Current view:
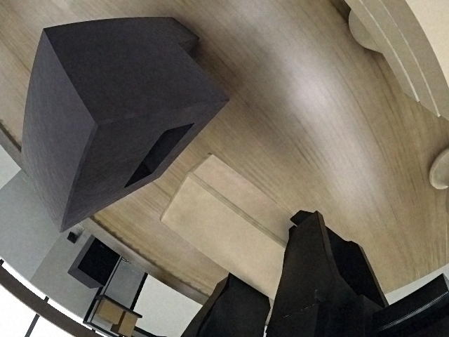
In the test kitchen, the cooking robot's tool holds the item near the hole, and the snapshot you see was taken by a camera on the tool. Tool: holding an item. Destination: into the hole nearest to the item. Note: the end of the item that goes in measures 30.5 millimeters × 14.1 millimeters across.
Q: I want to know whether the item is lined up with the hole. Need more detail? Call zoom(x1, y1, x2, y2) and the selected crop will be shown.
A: zoom(30, 57, 310, 337)
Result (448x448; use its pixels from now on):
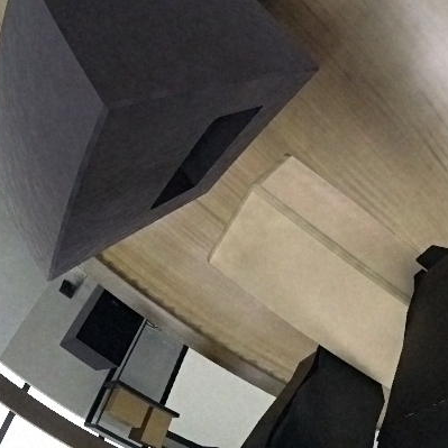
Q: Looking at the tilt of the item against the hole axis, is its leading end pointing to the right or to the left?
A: Left
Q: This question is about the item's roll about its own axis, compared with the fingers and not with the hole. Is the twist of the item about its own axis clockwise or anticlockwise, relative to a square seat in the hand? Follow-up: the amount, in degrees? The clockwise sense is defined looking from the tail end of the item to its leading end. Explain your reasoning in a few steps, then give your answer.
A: Across its leading end, its midline runs from (221, 227) to (255, 191)
Square in the fingers, that would run from (222, 225) to (254, 193)
So it's rolled about 6° anticlockwise
So: 6° anticlockwise
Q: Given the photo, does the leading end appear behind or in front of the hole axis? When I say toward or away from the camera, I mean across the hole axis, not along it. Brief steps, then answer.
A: Leading end at (239, 208), hole at (202, 159)
Gap along the axis ≈ 14.2 mm
Pushed straight in, it lands at (199, 158)
Its miss has a component of 3.1 px toward the viewer
Scale that way ≈ 1.16 px/mm
Offset = 3.1 / 1.16 = 2.7 mm
So: In front
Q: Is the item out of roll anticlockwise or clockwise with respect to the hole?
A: Anticlockwise
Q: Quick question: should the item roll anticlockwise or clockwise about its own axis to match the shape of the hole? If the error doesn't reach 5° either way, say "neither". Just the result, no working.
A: Clockwise
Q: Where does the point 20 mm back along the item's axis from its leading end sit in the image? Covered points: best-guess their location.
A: (313, 265)
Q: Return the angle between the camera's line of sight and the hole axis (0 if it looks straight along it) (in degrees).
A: 75
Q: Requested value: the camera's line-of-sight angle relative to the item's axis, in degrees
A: 83
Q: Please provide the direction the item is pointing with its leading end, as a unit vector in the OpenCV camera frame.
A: [-0.79, -0.61, 0.02]
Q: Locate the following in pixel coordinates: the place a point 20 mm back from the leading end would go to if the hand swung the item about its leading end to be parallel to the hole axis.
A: (299, 279)
